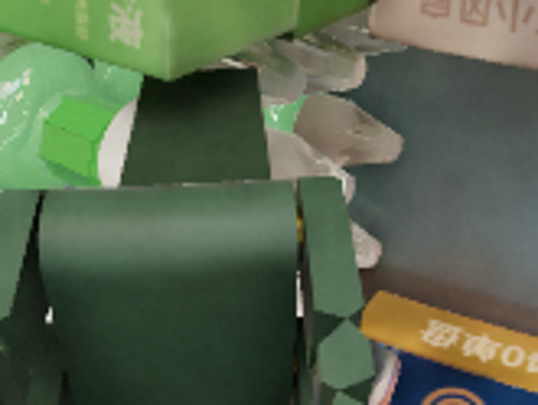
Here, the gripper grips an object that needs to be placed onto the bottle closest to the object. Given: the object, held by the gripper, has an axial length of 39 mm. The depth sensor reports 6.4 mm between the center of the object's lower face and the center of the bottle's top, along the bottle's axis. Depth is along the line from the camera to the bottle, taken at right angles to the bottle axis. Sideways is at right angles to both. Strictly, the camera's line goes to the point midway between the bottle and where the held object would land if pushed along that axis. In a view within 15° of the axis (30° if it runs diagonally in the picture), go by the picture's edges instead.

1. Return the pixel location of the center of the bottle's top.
[119, 154]
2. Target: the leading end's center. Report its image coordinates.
[146, 146]
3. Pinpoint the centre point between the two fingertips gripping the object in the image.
[205, 161]
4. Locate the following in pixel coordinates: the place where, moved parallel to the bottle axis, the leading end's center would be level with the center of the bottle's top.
[125, 139]
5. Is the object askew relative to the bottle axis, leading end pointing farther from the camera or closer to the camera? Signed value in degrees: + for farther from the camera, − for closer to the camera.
8.4
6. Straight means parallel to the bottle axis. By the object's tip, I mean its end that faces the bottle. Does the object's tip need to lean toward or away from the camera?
It needs to lean toward the camera.
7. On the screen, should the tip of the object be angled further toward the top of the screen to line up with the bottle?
No
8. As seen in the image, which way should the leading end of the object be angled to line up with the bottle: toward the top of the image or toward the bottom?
bottom
